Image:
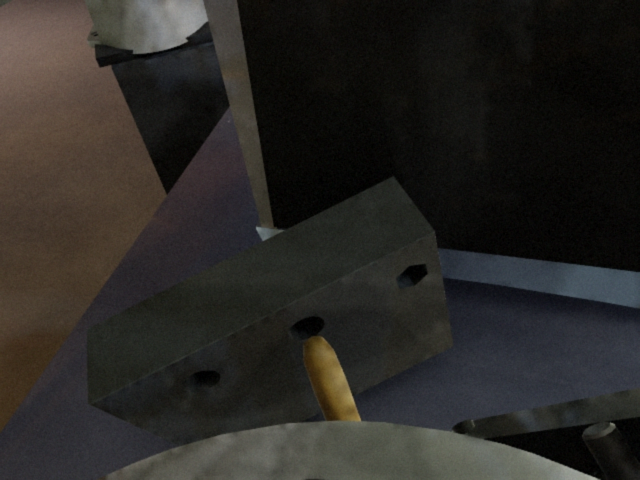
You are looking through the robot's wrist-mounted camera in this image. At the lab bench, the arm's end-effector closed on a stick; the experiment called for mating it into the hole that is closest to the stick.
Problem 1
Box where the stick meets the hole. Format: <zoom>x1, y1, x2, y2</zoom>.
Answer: <zoom>230, 290, 390, 450</zoom>
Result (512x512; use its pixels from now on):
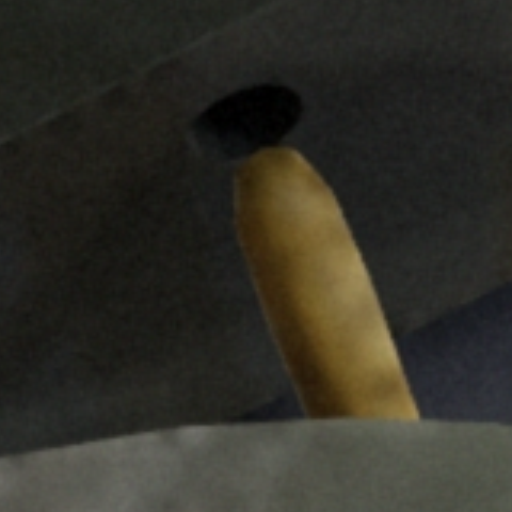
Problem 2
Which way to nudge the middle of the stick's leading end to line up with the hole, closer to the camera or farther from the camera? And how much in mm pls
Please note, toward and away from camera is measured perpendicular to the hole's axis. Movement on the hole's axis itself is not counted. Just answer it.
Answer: 3 mm farther
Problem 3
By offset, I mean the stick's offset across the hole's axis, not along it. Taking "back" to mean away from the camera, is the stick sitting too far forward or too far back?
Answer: too far forward
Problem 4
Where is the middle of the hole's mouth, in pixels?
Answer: (245, 123)
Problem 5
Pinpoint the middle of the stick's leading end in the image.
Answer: (262, 155)
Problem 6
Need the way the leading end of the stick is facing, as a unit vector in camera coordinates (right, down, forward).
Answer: [-0.33, -0.68, 0.66]
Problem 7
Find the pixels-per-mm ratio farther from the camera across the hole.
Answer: 3.9
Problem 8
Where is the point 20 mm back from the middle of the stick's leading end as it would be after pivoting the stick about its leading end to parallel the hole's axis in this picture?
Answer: (317, 292)
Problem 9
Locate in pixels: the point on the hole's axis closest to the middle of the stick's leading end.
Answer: (262, 166)
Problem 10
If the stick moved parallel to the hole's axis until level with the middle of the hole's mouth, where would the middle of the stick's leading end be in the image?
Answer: (244, 112)
